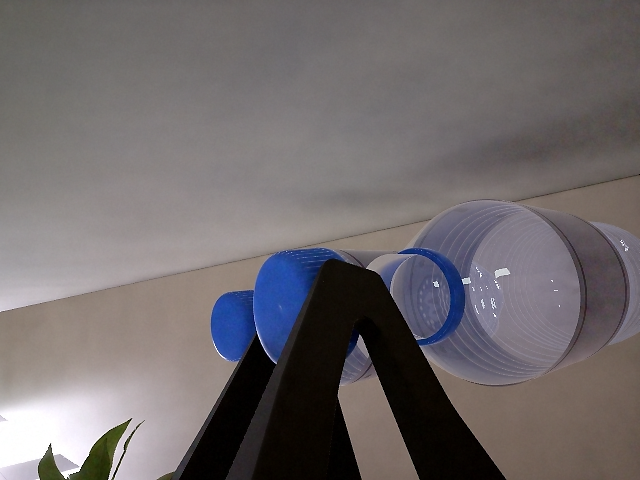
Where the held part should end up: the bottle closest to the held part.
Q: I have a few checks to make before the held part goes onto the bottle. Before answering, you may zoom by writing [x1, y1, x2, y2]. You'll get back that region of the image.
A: [200, 190, 460, 450]
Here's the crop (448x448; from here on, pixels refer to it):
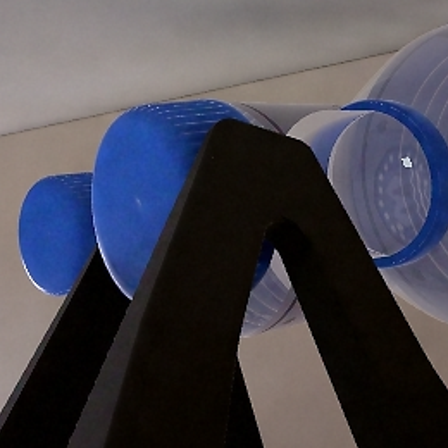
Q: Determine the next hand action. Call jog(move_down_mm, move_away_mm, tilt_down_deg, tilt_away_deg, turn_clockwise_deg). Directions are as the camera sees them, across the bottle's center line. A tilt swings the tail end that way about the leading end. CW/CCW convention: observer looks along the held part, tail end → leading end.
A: jog(-0.5, -1.7, -2, -8, 0)
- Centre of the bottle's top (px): (329, 186)
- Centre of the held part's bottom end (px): (213, 199)
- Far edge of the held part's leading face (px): (160, 202)
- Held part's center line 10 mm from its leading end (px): (156, 206)
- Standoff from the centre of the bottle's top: 25.1 mm
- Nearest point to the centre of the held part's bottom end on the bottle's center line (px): (221, 194)
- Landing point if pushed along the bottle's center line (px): (321, 190)
